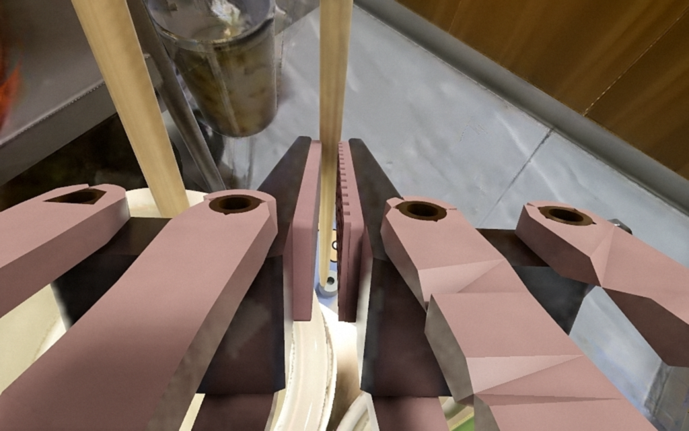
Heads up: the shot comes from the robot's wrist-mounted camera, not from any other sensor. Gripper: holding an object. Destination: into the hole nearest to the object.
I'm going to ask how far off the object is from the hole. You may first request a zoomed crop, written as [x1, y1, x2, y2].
[290, 250, 390, 350]
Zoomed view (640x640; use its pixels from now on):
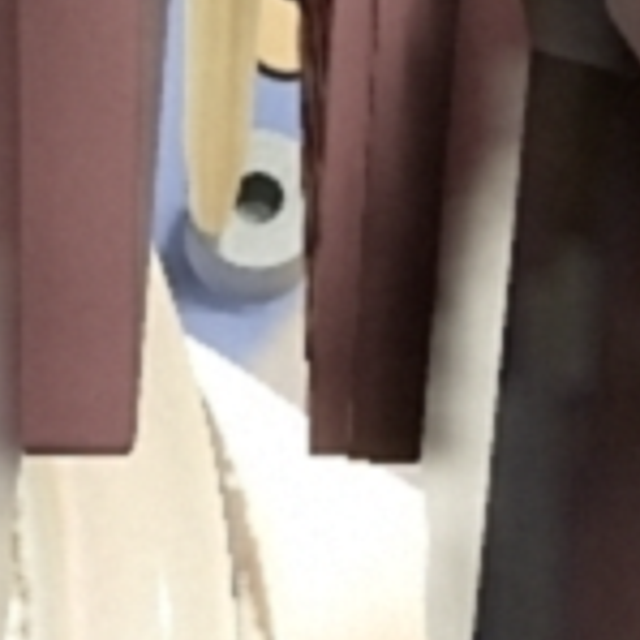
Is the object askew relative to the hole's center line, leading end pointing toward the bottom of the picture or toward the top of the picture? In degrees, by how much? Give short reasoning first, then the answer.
Leading end at x=213, y=219
50 mm back along its center line: x=221, y=35
If it were straight, that would be at x=222, y=58
The difference has a component of 23.8 px toward the top of the picture
At about 11.7 px/mm, that's 23.8 / 11.7 = 2.0 mm
Its top leans asin(2.0 / 50) = 2° that way, so its leading end points toward the bottom of the picture
=> Down, 2°
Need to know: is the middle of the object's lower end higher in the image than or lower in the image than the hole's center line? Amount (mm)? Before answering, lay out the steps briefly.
Leading end at x=213, y=219, hole at x=257, y=197
Gap along the axis ≈ 6.4 mm
Pushed straight in, it lands at x=212, y=235
Its miss has a component of 38.6 px toward the bottom of the picture
Scale that way ≈ 9.48 px/mm
Offset = 38.6 / 9.48 = 4.1 mm
=> Lower, 4.1 mm
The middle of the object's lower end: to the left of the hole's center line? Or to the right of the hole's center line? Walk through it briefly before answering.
Leading end at x=213, y=219, hole at x=257, y=197
Gap along the axis ≈ 6.4 mm
Pushed straight in, it lands at x=212, y=235
Its miss has a component of 44.1 px to the left
Scale that way ≈ 9.65 px/mm
Offset = 44.1 / 9.65 = 4.6 mm
=> Left
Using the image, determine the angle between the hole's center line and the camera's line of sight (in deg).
15°
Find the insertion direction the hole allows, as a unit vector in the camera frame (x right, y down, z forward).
[-0.07, 0.43, 0.90]
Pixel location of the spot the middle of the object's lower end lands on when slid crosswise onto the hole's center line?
x=259, y=180
